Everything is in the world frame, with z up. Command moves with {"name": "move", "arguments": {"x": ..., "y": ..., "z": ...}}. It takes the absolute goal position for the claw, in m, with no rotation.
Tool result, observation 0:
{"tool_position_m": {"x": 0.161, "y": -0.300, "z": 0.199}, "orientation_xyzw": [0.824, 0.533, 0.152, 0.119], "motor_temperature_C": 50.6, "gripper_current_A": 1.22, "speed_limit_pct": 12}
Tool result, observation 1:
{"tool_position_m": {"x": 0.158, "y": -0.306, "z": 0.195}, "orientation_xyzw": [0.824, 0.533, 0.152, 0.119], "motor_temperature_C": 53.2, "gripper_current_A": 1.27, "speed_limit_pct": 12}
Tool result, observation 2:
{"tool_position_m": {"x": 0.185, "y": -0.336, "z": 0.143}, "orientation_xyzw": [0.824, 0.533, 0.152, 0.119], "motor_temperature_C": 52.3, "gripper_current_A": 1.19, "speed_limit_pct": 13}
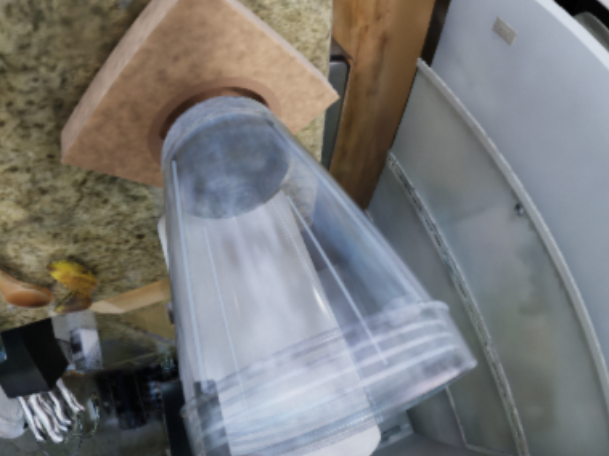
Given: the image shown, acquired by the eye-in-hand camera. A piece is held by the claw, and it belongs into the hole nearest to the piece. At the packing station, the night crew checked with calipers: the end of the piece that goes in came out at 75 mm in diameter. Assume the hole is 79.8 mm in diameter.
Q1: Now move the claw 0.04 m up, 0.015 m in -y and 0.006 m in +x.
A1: {"name": "move", "arguments": {"x": 0.191, "y": -0.351, "z": 0.183}}

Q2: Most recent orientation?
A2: [0.824, 0.533, 0.152, 0.119]
